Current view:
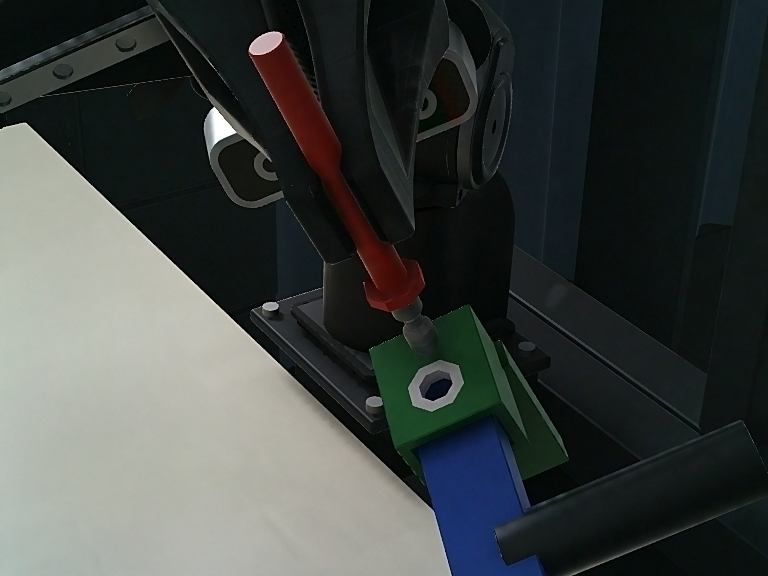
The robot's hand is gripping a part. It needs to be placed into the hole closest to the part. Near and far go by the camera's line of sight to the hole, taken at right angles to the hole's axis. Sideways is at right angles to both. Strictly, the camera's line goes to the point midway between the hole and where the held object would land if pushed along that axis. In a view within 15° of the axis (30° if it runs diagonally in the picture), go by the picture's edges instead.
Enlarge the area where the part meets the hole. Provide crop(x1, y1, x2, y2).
crop(300, 250, 500, 450)
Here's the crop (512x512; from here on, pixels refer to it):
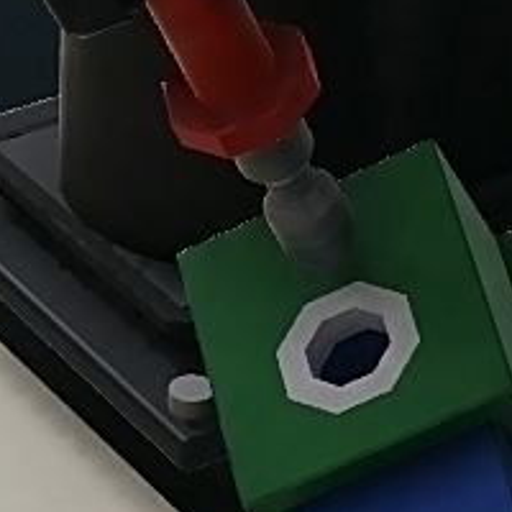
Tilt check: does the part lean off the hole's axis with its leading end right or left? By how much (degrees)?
left, 5.0°
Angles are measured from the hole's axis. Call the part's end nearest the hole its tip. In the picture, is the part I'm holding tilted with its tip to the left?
Yes
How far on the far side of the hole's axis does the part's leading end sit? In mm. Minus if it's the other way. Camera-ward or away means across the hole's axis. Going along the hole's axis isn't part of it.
7.0
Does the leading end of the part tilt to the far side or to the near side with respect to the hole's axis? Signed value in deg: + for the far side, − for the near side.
-3.9
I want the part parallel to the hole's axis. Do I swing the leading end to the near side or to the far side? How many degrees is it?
far side, 3.9°
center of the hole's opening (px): [347, 347]
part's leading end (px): [332, 259]
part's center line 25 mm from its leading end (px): [216, 41]
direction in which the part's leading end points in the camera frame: [0.36, 0.66, 0.66]
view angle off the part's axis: 45.7°
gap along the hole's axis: 1.2 mm
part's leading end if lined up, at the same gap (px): [341, 338]
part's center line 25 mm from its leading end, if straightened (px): [200, 71]
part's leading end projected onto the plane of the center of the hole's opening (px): [338, 268]
